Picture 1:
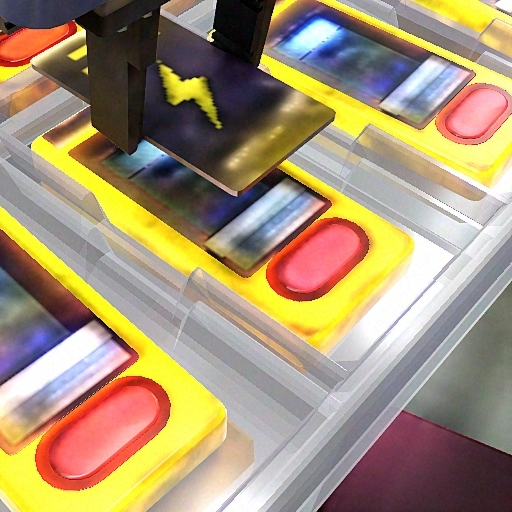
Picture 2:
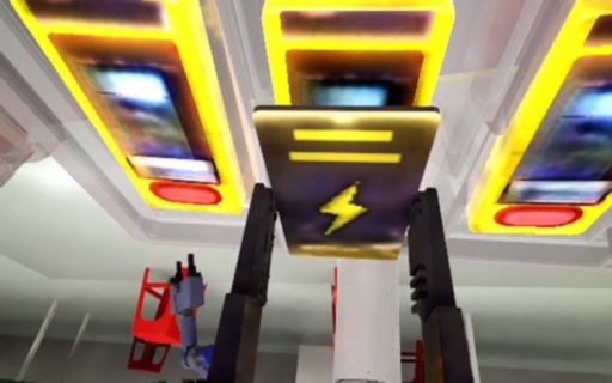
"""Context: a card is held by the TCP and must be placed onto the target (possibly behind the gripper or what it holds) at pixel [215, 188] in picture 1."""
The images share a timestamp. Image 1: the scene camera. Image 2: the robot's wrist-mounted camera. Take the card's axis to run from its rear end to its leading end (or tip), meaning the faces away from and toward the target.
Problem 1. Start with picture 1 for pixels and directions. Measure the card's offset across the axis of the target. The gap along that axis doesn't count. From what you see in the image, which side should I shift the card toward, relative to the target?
The right

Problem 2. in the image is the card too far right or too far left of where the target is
too far left

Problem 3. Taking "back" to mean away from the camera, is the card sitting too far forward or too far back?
too far back

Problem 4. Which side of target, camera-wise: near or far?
Far.

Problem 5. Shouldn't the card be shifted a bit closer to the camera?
Yes
